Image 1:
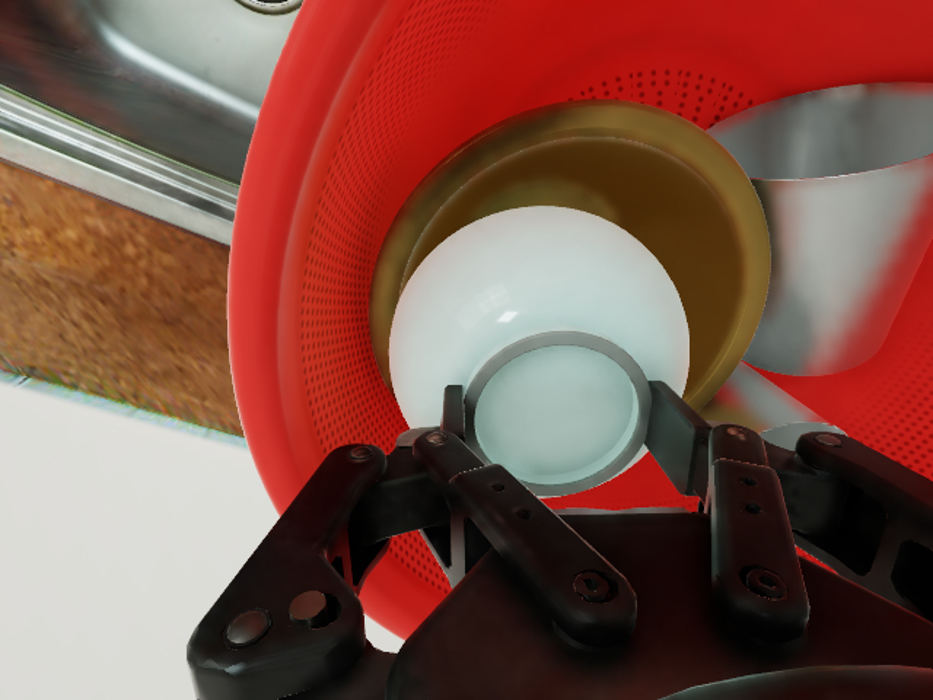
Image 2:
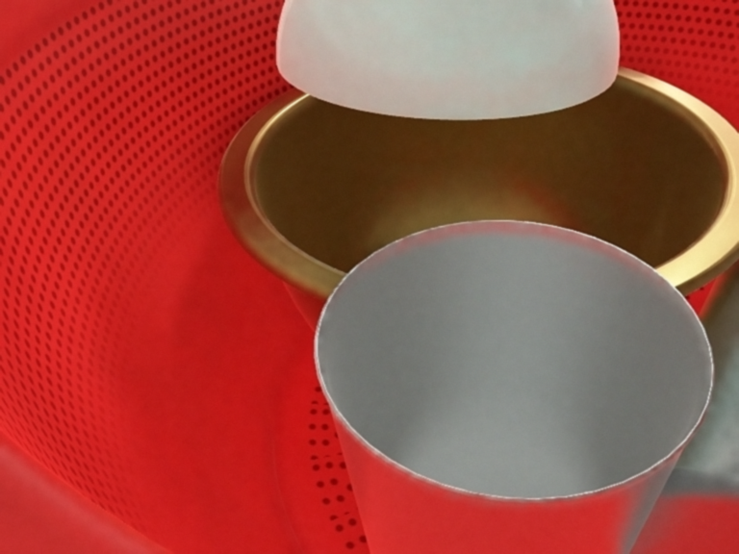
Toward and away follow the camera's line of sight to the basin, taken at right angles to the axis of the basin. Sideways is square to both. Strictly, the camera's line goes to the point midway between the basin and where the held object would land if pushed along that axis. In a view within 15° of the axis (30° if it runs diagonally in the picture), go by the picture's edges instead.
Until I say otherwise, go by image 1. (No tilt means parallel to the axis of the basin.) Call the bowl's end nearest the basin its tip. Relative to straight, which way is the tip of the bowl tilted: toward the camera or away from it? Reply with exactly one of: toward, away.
away
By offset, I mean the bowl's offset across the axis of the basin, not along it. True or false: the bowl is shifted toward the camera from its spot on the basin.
True
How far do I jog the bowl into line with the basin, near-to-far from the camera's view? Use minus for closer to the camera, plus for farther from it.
+12 mm
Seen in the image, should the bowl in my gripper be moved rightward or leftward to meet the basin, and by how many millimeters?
Rightward, 21 mm
